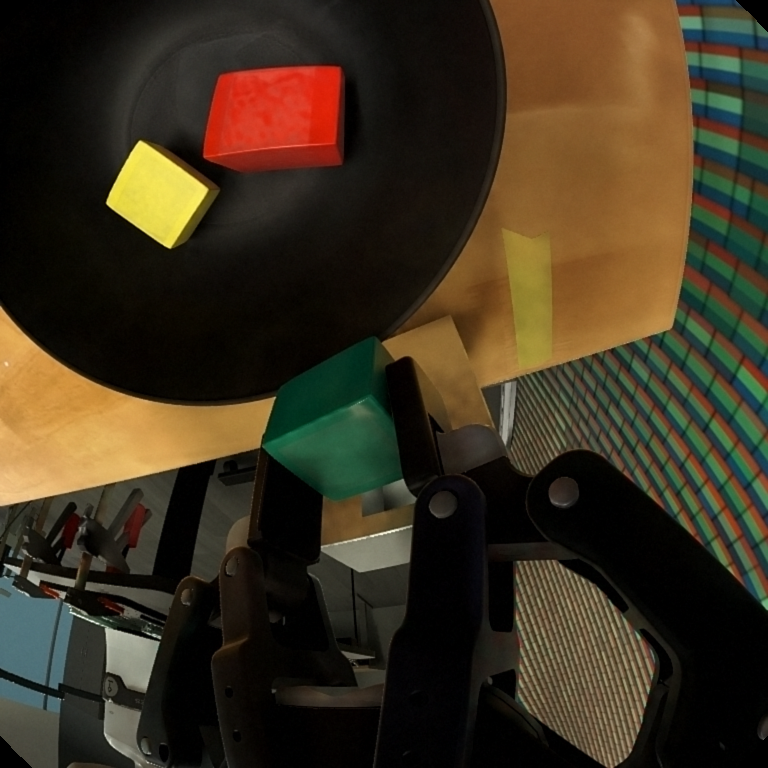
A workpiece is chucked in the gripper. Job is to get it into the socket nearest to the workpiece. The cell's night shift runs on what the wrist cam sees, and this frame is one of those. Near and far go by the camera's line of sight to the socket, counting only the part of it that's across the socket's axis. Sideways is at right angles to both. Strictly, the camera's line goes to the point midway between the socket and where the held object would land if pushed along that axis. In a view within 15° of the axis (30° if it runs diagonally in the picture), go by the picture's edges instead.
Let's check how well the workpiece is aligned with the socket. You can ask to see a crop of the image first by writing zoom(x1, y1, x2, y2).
zoom(300, 330, 520, 550)
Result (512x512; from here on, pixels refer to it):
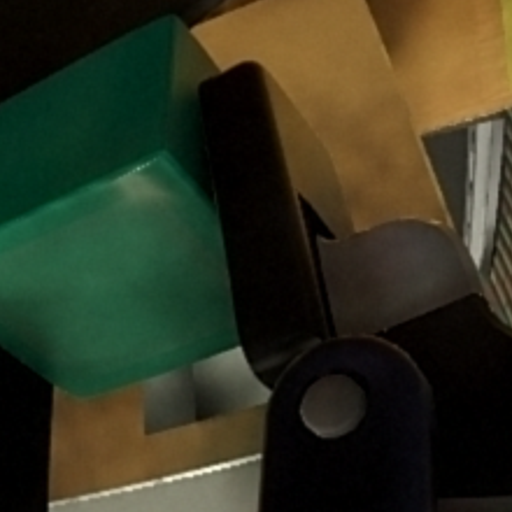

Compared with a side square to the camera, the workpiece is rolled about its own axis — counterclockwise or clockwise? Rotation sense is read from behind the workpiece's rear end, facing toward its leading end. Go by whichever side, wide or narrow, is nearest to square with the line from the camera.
clockwise

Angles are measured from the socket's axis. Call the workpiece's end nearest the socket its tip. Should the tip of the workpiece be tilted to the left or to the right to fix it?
The tip should be tilted to the left.

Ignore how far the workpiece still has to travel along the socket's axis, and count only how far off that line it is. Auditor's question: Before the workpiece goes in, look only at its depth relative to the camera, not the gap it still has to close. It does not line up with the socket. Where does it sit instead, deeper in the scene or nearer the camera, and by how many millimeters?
Nearer the camera, 2.4 mm

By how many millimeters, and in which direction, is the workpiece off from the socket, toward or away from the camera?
2.4 mm toward the camera

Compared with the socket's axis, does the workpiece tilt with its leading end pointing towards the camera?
yes

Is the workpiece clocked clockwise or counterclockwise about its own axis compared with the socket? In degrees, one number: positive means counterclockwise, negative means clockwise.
0
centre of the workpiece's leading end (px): (194, 297)
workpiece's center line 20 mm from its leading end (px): (110, 207)
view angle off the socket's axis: 37°
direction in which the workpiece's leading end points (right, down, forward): [0.50, 0.66, 0.56]
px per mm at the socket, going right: 6.6
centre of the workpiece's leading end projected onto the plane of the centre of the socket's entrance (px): (242, 355)
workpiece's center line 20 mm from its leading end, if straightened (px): (124, 209)
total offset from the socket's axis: 3.9 mm
